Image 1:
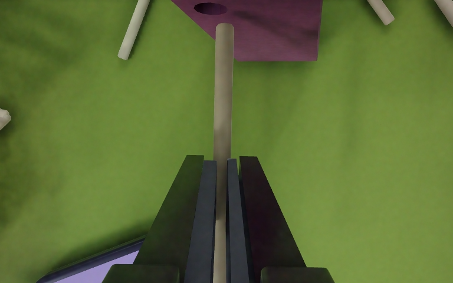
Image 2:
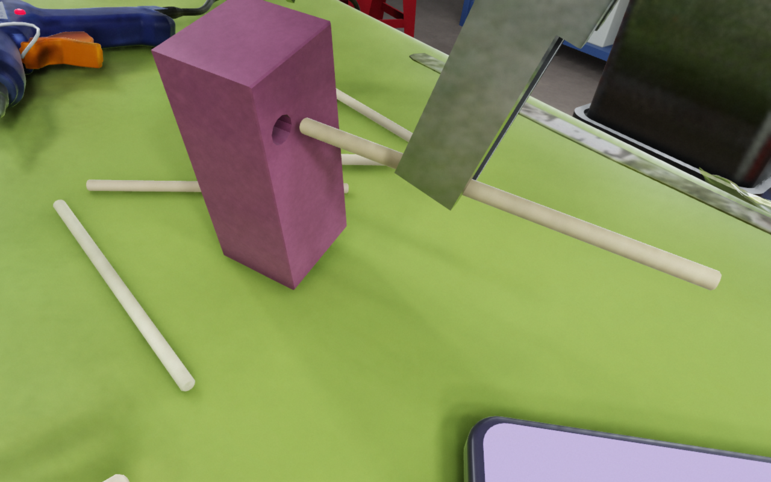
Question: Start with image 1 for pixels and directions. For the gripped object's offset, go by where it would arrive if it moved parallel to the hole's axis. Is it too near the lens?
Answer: Yes
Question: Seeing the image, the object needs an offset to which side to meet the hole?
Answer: The left
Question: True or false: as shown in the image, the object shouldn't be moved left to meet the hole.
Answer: False
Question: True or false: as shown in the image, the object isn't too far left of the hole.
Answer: True
